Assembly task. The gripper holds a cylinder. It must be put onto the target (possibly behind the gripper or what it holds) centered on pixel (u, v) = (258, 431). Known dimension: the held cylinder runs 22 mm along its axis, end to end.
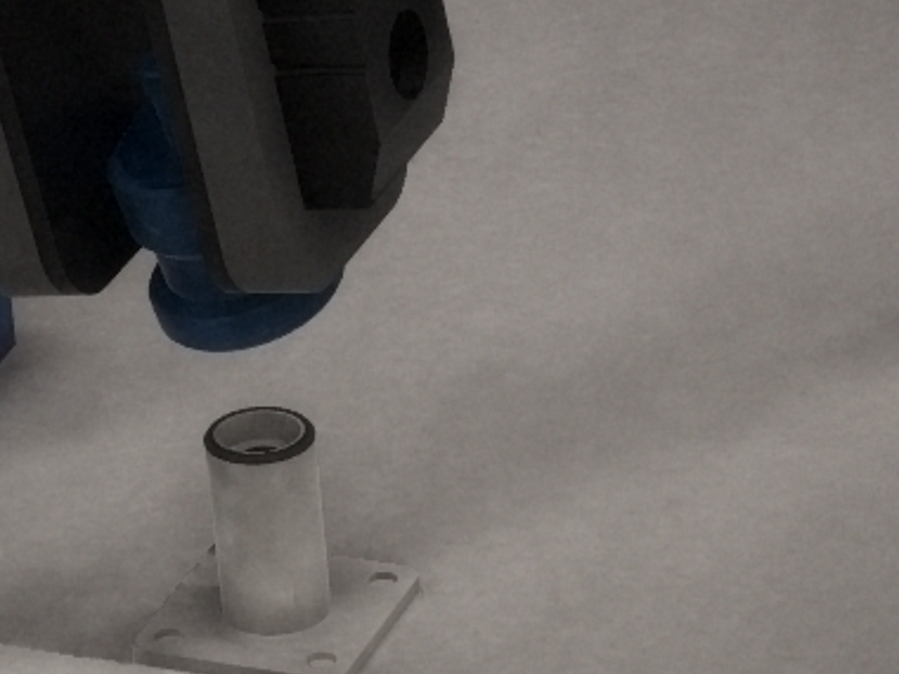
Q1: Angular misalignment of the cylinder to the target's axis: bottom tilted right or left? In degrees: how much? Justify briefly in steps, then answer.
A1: Bottom at [253, 295]
10 mm back along its center line: [211, 190]
If it were straight, that would be at [242, 173]
The difference has a component of 31.9 px left
At about 13.67 px/mm, that's 31.9 / 13.67 = 2.3 mm
Its top leans asin(2.3 / 10) = 13° that way, so its bottom points right
Final answer: Right, 13 deg

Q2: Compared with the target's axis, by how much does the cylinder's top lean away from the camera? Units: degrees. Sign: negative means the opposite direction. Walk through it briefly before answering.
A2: If it were straight, the cylinder would be seen about 63° from end-on
It's seen about 55° from end-on
Its top leans 63 - 55 = 8° towards the camera, so its bottom points away from the camera
Final answer: -8

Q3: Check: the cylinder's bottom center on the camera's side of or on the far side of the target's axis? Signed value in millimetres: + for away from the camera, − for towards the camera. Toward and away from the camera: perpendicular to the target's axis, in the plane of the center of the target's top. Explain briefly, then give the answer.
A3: Bottom at [253, 295], target at [258, 431]
Gap along the axis ≈ 10.2 mm
Pushed straight on, it lands at [264, 415]
Its miss has a component of 15.2 px away from the camera
Scale that way ≈ 6.32 px/mm
Offset = 15.2 / 6.32 = 2.4 mm
Final answer: 2.4

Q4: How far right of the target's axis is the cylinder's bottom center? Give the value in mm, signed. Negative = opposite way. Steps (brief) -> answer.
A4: Bottom at [253, 295], target at [258, 431]
Gap along the axis ≈ 10.2 mm
Pushed straight on, it lands at [264, 415]
Its miss has a component of 7.7 px right
Scale that way ≈ 13.35 px/mm
Offset = 7.7 / 13.35 = 0.6 mm
Final answer: 0.6

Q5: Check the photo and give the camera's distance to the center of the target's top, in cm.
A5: 38.6 cm

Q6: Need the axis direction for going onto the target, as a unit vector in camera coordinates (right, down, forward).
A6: [0.09, 0.88, 0.47]

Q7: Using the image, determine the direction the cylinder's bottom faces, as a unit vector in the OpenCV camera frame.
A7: [0.32, 0.75, 0.58]
